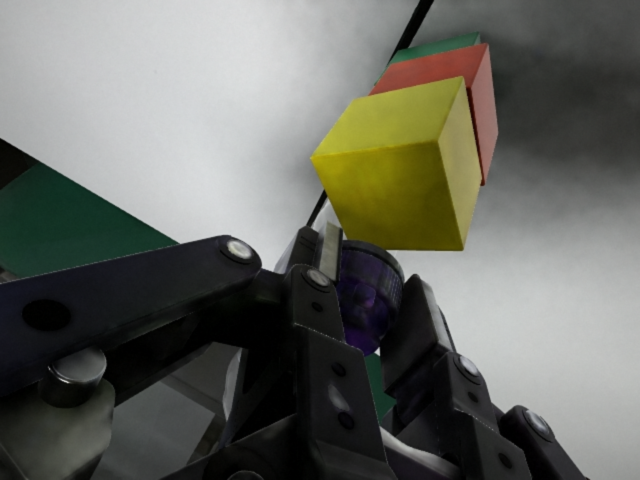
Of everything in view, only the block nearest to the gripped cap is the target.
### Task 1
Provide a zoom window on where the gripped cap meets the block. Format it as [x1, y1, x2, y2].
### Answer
[190, 60, 470, 340]
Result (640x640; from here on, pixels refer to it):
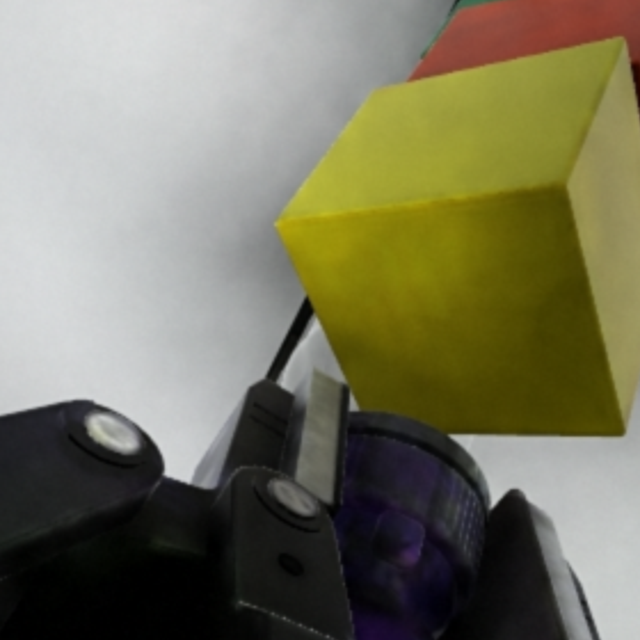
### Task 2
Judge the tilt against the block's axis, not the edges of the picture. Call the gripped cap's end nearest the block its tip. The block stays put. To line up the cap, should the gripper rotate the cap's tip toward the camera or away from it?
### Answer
Rotate the tip 7° toward the camera.
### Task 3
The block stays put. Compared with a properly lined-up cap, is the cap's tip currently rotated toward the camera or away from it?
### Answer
The tip is rotated 7° away from the camera.
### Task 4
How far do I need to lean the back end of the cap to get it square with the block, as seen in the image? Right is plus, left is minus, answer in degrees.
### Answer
-6°
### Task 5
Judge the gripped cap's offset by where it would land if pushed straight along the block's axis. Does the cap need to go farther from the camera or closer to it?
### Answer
Closer to the camera, by 6.1 mm.
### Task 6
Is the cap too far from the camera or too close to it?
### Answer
Too far from the camera, by 6.1 mm.
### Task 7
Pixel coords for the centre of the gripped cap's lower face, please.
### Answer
(385, 488)
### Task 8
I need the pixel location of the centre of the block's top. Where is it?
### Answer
(449, 332)
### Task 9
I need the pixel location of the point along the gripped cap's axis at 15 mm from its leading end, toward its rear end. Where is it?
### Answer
(363, 563)
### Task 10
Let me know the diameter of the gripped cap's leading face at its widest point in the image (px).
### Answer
211
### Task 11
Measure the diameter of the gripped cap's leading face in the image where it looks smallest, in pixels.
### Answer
141
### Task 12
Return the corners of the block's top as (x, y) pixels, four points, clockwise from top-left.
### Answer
(270, 223), (565, 182), (627, 439), (368, 436)
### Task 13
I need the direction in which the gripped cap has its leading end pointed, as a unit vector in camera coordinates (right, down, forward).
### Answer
[0.27, -0.65, 0.71]
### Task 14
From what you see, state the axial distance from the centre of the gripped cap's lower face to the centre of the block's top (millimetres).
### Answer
30.7
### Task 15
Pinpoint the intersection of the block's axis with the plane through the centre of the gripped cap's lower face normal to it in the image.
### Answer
(387, 462)
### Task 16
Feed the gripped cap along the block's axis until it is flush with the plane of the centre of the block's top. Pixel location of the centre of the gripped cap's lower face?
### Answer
(445, 358)
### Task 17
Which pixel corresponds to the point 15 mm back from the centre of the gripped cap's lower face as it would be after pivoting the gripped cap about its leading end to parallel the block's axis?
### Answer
(349, 564)
